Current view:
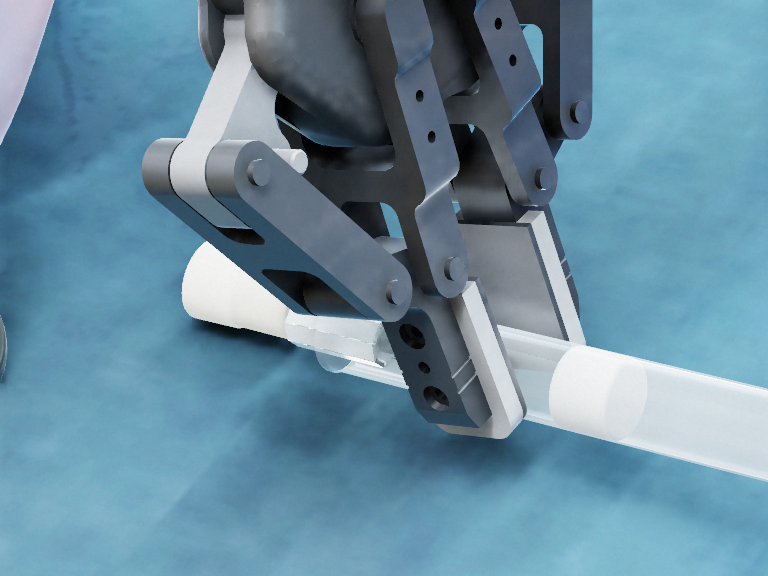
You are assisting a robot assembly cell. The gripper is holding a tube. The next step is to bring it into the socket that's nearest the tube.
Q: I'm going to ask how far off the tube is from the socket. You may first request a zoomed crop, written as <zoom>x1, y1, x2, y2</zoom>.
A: <zoom>240, 230, 410, 400</zoom>
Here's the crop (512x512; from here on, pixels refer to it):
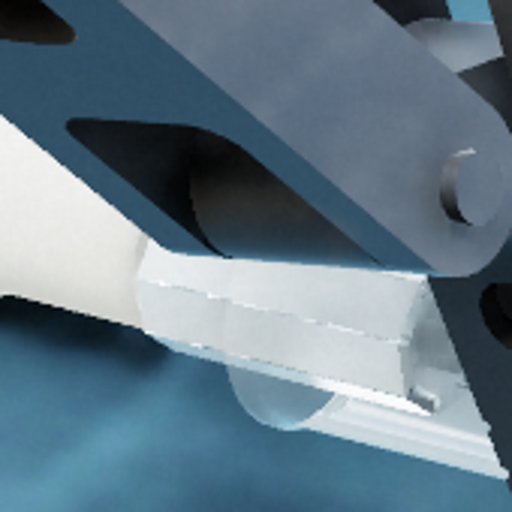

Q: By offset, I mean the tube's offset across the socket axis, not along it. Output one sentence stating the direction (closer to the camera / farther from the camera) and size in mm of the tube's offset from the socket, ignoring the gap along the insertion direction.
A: The tube is 6.1 mm closer to the camera.

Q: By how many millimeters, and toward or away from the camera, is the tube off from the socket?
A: 6.1 mm toward the camera.

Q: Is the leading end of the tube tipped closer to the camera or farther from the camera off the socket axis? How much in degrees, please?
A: farther, 7 degrees

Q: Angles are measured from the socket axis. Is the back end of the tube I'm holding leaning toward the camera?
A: Yes.

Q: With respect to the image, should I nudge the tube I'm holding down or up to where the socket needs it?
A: up

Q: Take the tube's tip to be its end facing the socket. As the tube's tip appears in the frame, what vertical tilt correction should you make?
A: Tip tilted up
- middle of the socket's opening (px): (179, 240)
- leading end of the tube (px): (185, 271)
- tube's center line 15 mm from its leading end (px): (344, 310)
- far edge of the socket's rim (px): (216, 253)
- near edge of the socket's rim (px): (141, 227)
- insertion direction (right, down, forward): [-0.85, -0.28, 0.45]
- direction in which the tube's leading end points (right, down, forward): [-0.81, -0.19, 0.55]
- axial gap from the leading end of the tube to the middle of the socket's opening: 4.6 mm
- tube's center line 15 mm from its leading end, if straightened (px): (351, 328)
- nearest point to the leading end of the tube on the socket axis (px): (229, 257)
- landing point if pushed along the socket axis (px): (134, 254)
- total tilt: 8 degrees
